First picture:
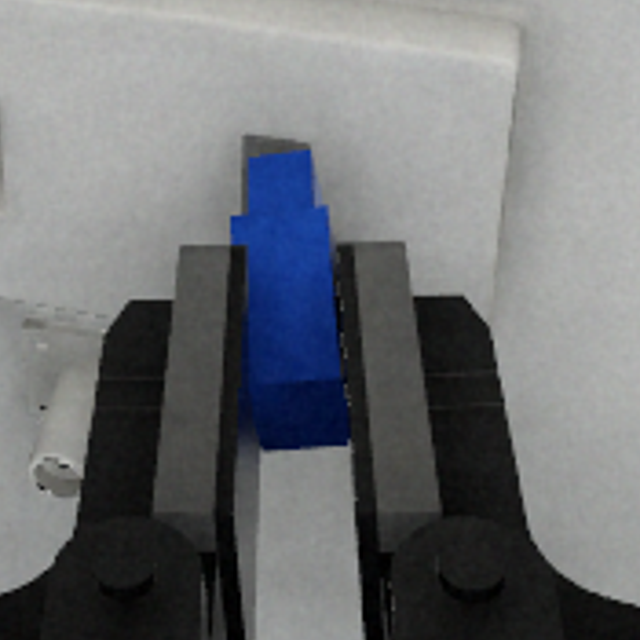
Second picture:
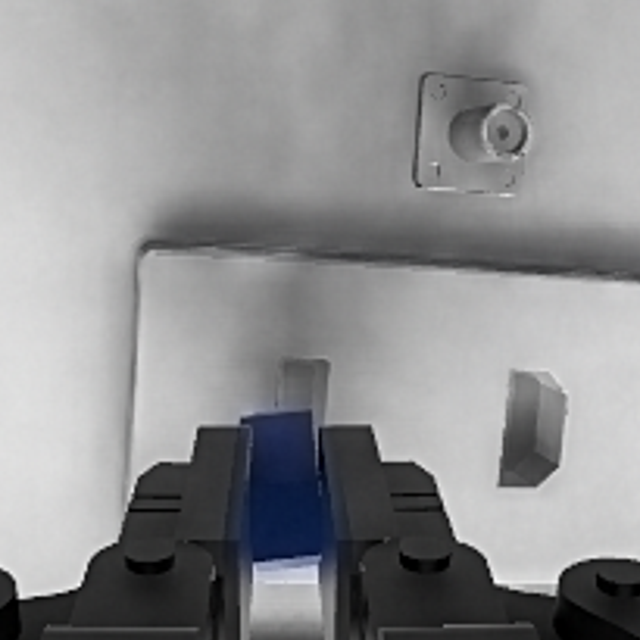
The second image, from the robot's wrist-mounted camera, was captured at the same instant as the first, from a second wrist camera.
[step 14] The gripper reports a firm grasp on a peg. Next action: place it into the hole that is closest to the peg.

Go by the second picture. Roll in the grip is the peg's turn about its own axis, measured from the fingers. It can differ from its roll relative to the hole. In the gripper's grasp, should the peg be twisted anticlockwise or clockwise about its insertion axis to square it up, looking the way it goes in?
Clockwise
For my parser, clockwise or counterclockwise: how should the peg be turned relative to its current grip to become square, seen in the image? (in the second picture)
clockwise
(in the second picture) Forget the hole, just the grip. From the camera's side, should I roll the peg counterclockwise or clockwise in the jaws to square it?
clockwise
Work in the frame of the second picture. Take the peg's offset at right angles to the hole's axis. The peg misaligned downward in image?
Yes
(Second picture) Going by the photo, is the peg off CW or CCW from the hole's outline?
It's off 11° CCW.
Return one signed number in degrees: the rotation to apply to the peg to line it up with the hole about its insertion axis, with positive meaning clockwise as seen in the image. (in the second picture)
11
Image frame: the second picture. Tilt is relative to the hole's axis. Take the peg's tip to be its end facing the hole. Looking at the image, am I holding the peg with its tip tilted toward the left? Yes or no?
No
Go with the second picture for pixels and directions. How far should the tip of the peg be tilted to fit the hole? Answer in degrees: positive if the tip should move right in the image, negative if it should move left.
-10°
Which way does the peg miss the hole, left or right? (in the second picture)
left
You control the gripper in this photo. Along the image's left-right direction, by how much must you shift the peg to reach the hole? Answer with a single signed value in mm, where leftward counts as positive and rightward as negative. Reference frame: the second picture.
-3.6 mm
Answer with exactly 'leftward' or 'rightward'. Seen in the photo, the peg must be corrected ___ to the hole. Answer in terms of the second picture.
rightward
